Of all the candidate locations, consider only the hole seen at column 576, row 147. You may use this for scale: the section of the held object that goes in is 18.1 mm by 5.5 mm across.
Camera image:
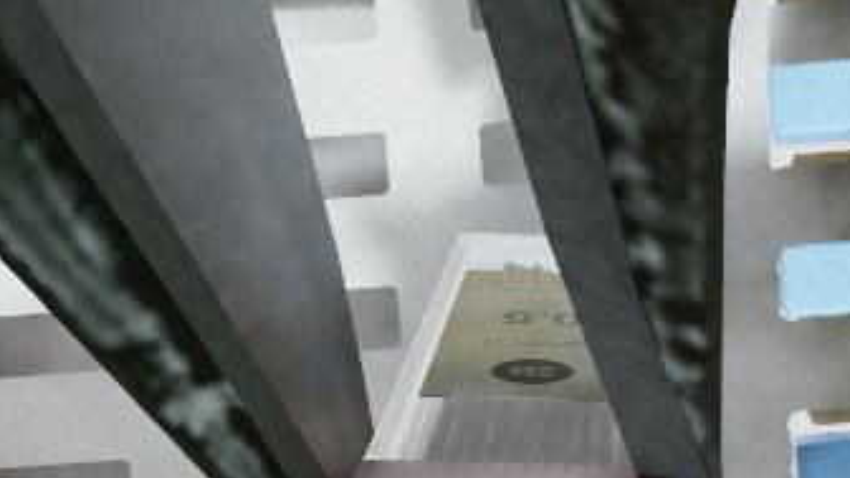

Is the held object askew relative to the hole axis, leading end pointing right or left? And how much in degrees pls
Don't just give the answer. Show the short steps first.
Leading end at (561,263)
50 mm back along its center line: (527,436)
If it were straight, that would be at (488,239)
The difference has a component of 35.2 px right
At about 15.48 px/mm, that's 35.2 / 15.48 = 2.3 mm
Its tail end leans asin(2.3 / 50) = 3° that way, so its leading end points left
Answer: 3° left
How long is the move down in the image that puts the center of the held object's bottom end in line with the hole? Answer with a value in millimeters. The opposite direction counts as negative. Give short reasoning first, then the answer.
Leading end at (561,263), hole at (576,147)
Gap along the axis ≈ 7.0 mm
Pushed straight in, it lands at (568,266)
Its miss has a component of 118.7 px down in the image
Scale that way ≈ 11.1 px/mm
Offset = 118.7 / 11.1 = 10.7 mm
Answer: -10.7
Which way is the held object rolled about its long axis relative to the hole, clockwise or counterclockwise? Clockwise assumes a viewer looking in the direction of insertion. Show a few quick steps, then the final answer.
Across its leading end, its midline runs from (457,261) to (664,266)
Matched to the hole, that would run from (458,271) to (664,255)
So it's rolled about 6° clockwise
Answer: Clockwise
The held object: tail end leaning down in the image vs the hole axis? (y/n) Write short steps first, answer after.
Leading end at (561,263)
50 mm back along its center line: (527,436)
If it were straight, that would be at (488,239)
The difference has a component of 196.9 px down in the image
At about 15.58 px/mm, that's 196.9 / 15.58 = 12.6 mm
Its tail end leans asin(12.6 / 50) = 15° that way, so its leading end points up in the image
Answer: Yes
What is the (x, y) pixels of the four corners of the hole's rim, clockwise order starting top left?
(477,122), (672,106), (677,172), (482,187)
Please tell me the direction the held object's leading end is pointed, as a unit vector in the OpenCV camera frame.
[0.03, -0.29, 0.96]
